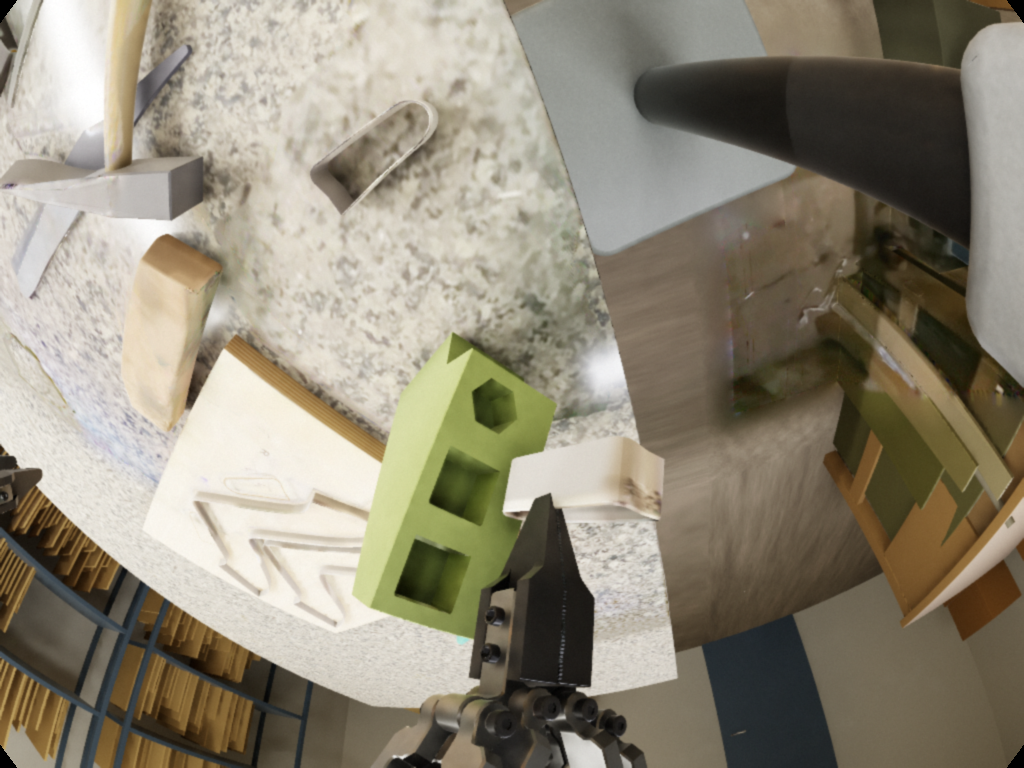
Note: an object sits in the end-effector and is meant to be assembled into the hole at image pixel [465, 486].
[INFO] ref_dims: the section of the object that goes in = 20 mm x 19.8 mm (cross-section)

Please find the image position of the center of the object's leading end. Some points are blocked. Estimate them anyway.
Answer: [514, 492]
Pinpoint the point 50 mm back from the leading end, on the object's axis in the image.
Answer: [626, 481]
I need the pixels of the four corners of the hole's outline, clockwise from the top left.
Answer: [450, 445], [500, 471], [481, 526], [428, 502]
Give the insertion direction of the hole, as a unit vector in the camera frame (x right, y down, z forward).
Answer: [-0.57, 0.25, 0.79]
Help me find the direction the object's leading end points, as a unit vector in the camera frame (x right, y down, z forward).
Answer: [-0.66, 0.23, 0.72]
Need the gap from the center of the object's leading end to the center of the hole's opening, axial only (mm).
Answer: 9.1 mm
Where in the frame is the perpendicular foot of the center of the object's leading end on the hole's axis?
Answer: [478, 485]
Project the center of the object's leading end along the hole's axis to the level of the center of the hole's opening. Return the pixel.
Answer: [501, 493]
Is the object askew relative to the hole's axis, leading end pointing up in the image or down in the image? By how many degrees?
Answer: up, 1°
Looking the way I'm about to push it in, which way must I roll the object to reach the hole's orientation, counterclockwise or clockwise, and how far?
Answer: Clockwise, 7°.
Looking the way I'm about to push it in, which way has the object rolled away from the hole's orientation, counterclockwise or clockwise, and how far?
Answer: Counterclockwise, 7°.
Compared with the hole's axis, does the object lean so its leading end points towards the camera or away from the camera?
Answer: towards
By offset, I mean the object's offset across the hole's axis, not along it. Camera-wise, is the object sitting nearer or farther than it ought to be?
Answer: farther
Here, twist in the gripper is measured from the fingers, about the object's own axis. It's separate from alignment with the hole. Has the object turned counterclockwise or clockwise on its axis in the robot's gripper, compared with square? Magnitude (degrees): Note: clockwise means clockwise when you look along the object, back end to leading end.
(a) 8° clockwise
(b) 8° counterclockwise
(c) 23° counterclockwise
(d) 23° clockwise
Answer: b
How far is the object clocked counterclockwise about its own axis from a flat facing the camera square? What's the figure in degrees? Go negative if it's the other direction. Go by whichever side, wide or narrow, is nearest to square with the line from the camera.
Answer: -19
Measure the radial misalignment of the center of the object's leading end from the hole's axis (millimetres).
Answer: 15.8 mm
